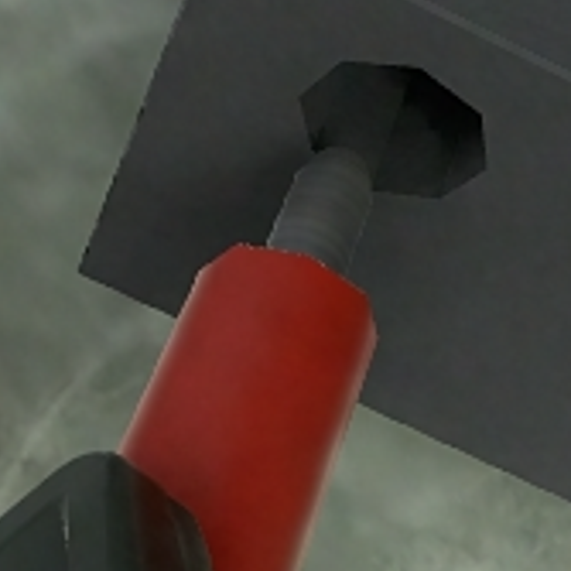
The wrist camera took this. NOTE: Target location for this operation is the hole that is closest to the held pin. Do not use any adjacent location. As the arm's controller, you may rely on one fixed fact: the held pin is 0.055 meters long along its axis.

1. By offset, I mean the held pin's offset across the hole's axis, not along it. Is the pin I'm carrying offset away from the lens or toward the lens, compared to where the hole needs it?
It's offset away from the lens.
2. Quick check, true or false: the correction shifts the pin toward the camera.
True
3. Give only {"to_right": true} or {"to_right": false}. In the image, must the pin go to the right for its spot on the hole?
{"to_right": true}
